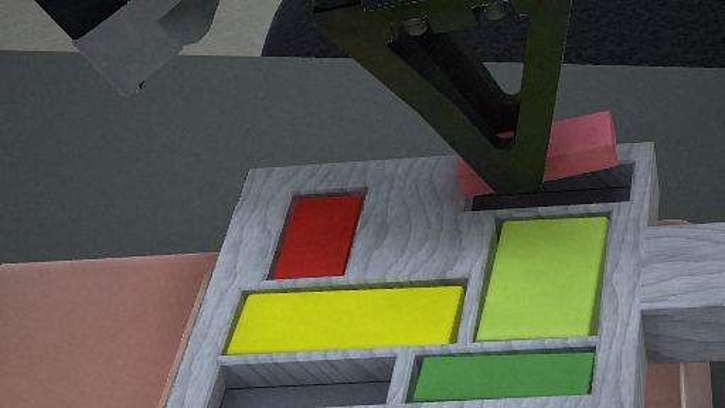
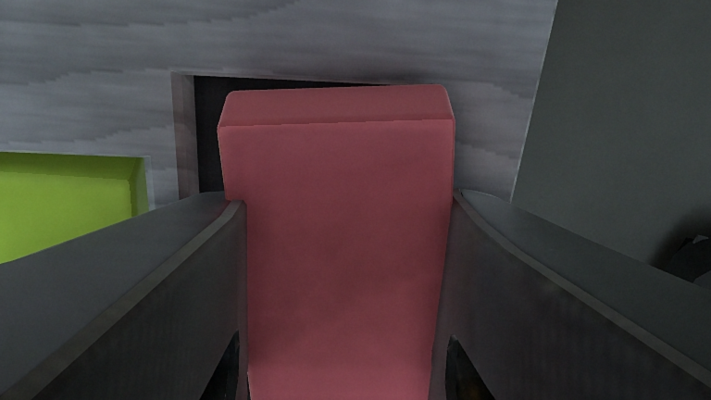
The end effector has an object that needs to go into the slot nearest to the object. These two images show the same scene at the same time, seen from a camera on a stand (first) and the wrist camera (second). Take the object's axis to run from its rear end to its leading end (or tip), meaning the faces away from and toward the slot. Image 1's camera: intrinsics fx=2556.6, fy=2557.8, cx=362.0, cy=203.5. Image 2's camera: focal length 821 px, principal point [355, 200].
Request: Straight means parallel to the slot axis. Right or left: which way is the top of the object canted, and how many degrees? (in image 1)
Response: Left, 6 degrees
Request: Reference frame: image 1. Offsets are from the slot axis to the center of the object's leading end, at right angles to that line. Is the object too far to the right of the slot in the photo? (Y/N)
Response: N
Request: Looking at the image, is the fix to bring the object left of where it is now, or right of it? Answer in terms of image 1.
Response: The fix is to bring it right.
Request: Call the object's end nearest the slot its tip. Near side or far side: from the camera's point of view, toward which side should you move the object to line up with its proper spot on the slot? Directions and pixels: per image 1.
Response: Near side
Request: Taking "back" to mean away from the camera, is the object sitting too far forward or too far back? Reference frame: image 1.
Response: too far back
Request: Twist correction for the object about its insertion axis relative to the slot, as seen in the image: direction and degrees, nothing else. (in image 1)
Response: clockwise 6°
